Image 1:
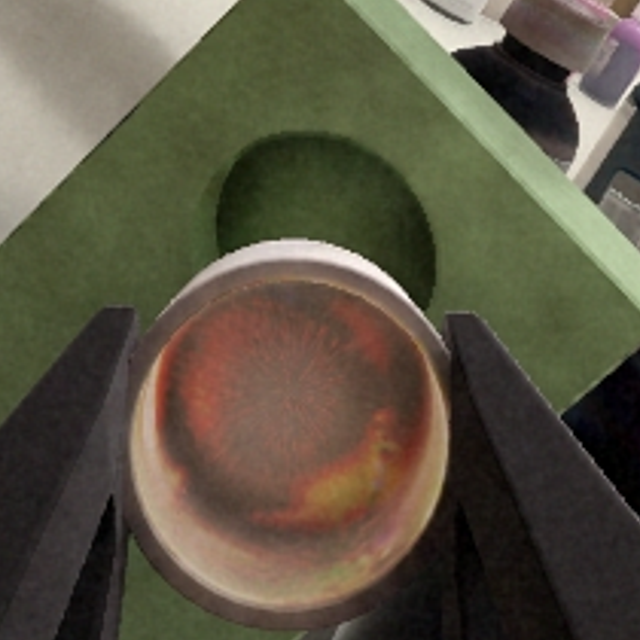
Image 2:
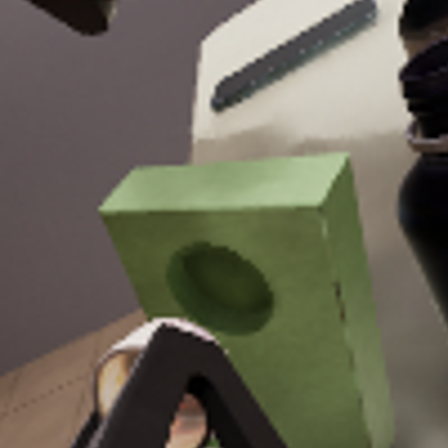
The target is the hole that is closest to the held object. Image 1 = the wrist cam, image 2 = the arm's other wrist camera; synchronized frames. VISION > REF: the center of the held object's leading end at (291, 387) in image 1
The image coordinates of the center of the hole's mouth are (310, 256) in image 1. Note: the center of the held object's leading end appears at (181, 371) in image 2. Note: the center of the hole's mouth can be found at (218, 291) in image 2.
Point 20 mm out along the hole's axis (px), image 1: (261, 311)
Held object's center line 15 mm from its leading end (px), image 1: (290, 439)
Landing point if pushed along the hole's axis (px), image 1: (365, 278)
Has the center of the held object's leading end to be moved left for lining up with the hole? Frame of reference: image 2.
Yes
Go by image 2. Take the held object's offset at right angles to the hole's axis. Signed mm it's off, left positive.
-2.7 mm
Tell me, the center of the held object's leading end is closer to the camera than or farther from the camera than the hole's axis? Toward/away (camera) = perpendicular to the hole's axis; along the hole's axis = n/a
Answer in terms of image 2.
Closer
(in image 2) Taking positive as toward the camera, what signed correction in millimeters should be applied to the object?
-6.7 mm
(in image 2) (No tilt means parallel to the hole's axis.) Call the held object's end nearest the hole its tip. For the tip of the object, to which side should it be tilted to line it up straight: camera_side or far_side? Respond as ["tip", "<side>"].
["tip", "camera_side"]
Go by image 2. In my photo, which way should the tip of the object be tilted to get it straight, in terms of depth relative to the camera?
Toward the camera
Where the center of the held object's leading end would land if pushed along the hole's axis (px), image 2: (236, 282)
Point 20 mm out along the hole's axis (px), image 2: (186, 342)
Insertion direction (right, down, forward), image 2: [0.45, -0.70, 0.55]
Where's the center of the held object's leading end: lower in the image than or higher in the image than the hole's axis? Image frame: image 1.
Lower
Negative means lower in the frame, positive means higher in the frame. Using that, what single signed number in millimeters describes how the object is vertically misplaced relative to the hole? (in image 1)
-2.1 mm
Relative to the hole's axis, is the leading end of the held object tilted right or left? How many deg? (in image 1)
Left, 15°
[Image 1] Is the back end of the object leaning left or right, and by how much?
Right, 15°
